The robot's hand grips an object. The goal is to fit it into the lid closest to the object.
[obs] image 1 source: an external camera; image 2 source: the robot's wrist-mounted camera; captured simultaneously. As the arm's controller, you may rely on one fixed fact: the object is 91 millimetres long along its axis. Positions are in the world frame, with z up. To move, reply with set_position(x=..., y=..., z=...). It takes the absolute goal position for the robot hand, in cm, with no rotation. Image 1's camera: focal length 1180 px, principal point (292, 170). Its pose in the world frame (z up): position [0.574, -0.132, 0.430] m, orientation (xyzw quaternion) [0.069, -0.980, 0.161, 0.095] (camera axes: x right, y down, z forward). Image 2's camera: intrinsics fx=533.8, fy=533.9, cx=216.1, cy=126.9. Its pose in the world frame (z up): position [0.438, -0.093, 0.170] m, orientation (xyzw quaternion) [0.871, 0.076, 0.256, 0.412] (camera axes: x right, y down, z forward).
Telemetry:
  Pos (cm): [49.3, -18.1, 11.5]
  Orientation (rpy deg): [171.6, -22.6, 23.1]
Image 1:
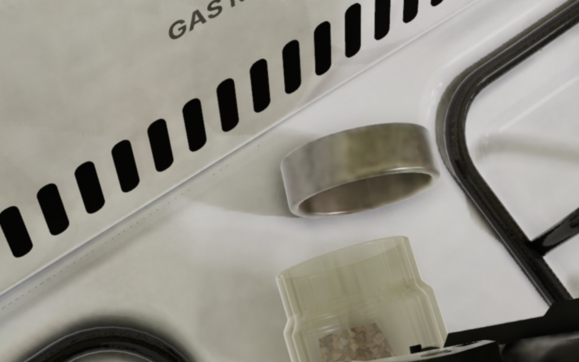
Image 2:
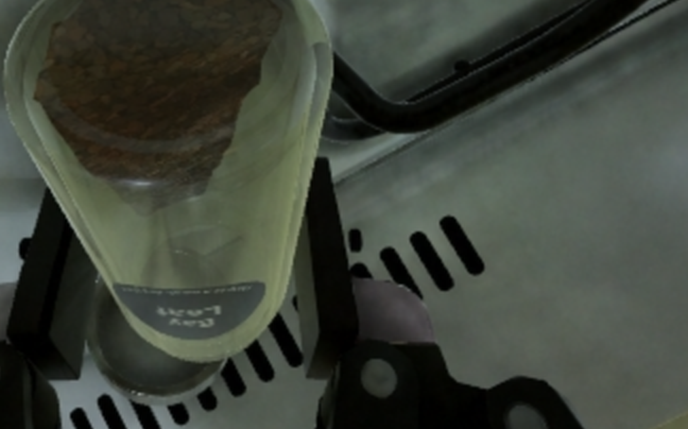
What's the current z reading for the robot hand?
11.5
